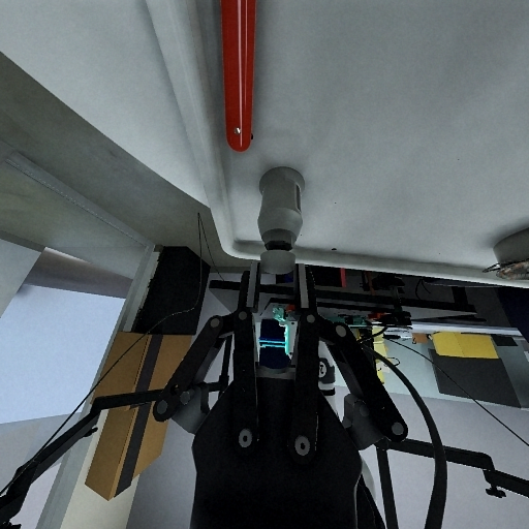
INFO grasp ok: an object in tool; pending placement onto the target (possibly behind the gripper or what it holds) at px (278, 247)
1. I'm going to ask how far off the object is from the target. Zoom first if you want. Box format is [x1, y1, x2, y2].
[230, 220, 340, 330]
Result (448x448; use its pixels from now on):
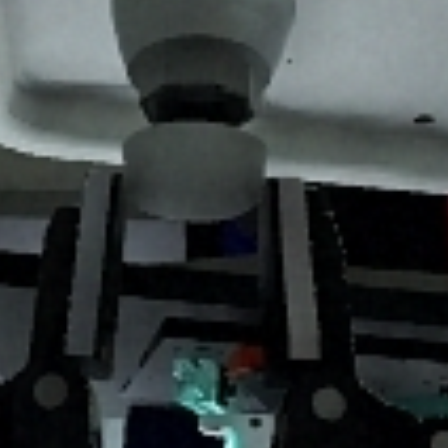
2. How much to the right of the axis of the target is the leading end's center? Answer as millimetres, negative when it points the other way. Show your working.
Leading end at (194, 155), target at (197, 110)
Gap along the axis ≈ 8.5 mm
Pushed straight on, it lands at (196, 117)
Its miss has a component of 0.8 px to the left
Scale that way ≈ 4.87 px/mm
Offset = 0.8 / 4.87 = 0.2 mm
Answer: -0.2
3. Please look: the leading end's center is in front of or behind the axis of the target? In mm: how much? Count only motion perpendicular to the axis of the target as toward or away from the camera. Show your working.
Leading end at (194, 155), target at (197, 110)
Gap along the axis ≈ 8.5 mm
Pushed straight on, it lands at (196, 117)
Its miss has a component of 7.4 px away from the viewer
Scale that way ≈ 2.32 px/mm
Offset = 7.4 / 2.32 = 3.2 mm
Answer: 3.2 mm behind
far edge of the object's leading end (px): (192, 182)
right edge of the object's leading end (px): (268, 157)
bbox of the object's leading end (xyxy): [121, 121, 268, 182]
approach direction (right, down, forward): [0.08, -0.92, 0.38]
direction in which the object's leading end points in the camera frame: [0.06, -0.92, 0.38]
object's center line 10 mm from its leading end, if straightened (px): (191, 200)
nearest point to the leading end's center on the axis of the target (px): (195, 148)
